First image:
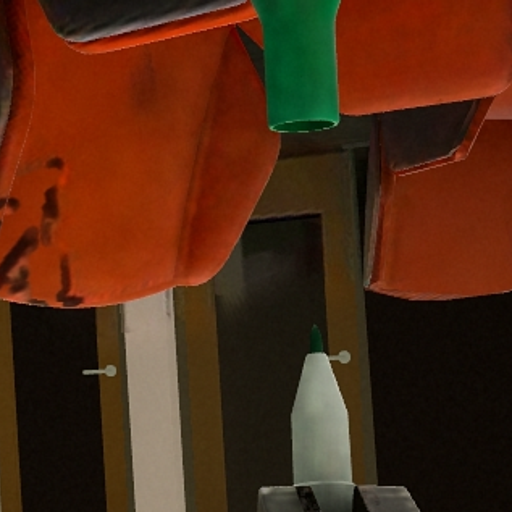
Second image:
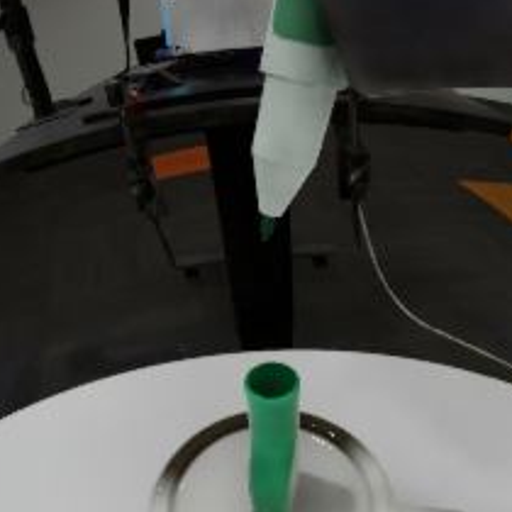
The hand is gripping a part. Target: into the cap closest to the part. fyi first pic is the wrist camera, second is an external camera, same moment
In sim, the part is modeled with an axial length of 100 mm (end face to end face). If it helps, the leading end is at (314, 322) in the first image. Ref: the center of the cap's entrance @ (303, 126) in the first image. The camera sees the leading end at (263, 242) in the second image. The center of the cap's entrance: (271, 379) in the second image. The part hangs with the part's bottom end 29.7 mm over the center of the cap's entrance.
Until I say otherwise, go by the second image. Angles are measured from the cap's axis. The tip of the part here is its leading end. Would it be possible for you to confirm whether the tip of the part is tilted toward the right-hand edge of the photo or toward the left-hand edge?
It is tilted toward the left-hand edge.

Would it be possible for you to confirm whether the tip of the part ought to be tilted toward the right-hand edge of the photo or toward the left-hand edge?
It ought to be tilted toward the right-hand edge.

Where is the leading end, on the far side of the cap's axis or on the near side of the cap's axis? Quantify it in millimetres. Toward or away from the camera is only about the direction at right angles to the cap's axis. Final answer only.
Near side, 0.1 mm

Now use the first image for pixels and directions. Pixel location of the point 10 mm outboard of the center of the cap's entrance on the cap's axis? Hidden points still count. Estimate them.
(307, 192)

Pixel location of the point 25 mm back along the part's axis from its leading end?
(323, 488)

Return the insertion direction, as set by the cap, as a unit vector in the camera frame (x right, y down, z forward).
[-0.05, -1.00, 0.00]

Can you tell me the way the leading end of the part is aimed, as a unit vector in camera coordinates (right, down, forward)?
[-0.02, -0.97, 0.25]

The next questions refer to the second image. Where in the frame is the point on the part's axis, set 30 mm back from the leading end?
(312, 41)

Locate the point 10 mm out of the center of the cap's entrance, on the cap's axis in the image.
(269, 340)

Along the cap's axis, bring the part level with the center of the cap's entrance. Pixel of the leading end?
(272, 380)

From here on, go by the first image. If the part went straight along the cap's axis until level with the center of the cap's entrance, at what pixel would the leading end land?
(304, 125)
